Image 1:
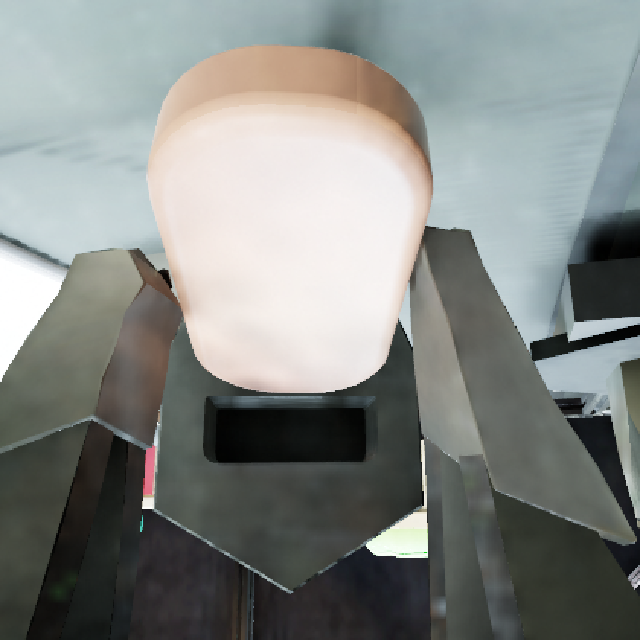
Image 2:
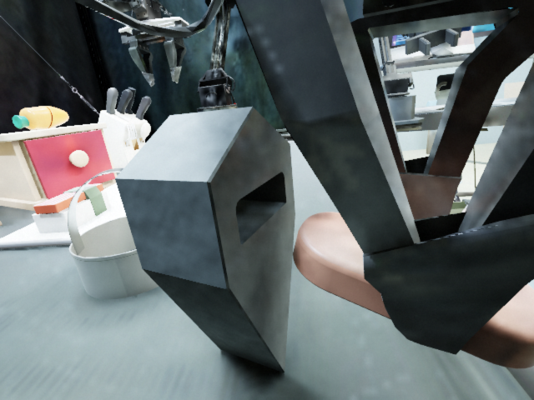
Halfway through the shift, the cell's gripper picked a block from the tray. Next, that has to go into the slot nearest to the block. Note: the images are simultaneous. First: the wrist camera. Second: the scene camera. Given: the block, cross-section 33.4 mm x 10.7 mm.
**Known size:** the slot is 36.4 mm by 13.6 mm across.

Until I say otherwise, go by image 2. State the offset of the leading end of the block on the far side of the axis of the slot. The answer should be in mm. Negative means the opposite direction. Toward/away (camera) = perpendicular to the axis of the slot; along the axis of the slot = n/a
4.3

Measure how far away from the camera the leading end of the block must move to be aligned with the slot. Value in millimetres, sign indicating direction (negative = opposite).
-4.3
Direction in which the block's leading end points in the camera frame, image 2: [-0.89, -0.31, 0.33]
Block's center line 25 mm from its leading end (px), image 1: (292,301)
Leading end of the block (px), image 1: (292,371)

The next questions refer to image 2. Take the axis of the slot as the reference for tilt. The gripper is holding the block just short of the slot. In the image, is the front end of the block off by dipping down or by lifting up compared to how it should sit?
up

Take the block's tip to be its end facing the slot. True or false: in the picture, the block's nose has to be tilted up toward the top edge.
False

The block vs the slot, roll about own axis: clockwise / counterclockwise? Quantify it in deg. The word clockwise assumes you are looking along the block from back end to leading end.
1.6 deg clockwise
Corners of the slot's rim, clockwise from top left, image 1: (205,396), (376,396), (378,461), (201,463)
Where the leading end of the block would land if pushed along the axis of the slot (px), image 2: (268,228)

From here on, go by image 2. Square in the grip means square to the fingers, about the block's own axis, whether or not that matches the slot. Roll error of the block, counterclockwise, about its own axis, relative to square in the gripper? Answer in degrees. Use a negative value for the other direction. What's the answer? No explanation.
-0.9
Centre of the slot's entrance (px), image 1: (291,428)
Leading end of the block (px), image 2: (300,232)
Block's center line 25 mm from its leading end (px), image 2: (375,260)
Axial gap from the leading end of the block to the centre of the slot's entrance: 12.0 mm
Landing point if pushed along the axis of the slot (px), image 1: (292,381)
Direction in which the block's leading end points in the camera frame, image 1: [-0.07, 0.54, 0.84]
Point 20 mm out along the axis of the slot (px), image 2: (322,206)

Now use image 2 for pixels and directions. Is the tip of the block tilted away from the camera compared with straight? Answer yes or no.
no

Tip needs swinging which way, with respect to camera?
Away from the camera.
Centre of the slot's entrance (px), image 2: (265,202)
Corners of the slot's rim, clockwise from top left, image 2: (234,203), (283,170), (286,202), (241,245)

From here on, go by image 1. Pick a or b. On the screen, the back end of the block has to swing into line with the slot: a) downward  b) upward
a

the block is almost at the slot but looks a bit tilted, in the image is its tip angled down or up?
its tip is angled down.
